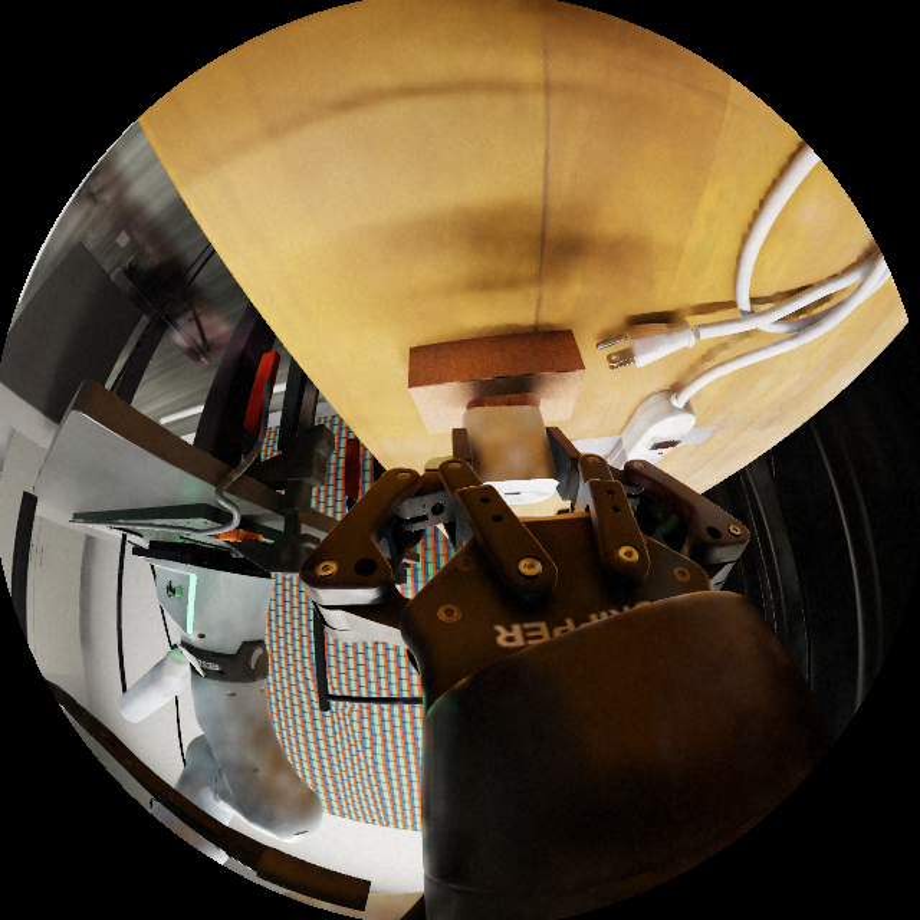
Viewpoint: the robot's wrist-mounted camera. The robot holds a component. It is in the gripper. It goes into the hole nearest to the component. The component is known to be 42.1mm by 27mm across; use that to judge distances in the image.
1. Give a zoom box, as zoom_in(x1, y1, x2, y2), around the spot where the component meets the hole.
zoom_in(400, 340, 590, 530)
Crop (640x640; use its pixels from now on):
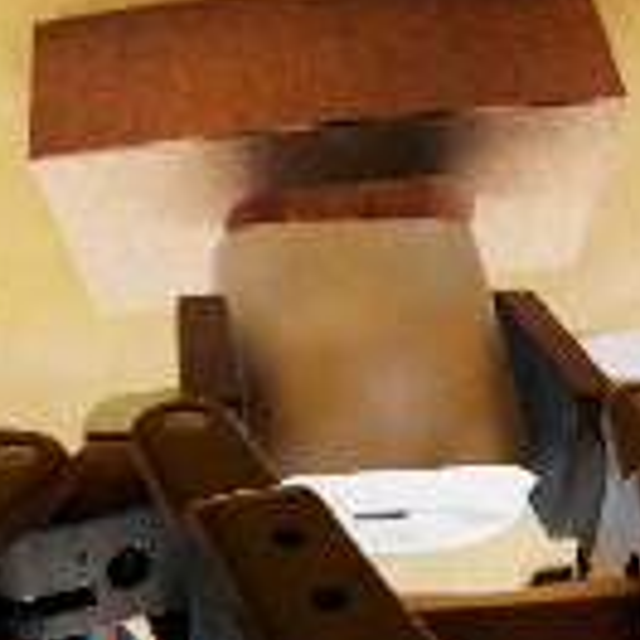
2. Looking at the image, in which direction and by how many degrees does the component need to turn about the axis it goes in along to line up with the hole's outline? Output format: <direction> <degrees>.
counterclockwise 9
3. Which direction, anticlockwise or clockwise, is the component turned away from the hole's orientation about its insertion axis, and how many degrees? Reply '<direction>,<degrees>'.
clockwise,9
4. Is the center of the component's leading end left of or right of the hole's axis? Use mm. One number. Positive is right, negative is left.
-2.9
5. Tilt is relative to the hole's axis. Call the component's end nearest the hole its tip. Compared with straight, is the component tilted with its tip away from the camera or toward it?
It's tilted with its tip away from the camera.
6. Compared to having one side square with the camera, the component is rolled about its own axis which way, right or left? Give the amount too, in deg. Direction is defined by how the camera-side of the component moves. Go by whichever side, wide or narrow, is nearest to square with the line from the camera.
Right, 13°
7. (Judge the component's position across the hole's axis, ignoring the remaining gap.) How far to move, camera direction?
11.2 mm away from the camera.
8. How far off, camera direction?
11.2 mm too close to the camera.
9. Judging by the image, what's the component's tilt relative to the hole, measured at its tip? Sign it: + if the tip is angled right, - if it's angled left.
-2°
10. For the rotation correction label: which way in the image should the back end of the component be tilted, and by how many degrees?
Left, 2°
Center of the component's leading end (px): (329, 198)
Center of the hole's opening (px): (350, 229)
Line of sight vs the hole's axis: 58°
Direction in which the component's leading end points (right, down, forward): [-0.07, -0.86, 0.51]
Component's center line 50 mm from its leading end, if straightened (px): (367, 484)
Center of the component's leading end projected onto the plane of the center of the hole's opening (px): (328, 197)
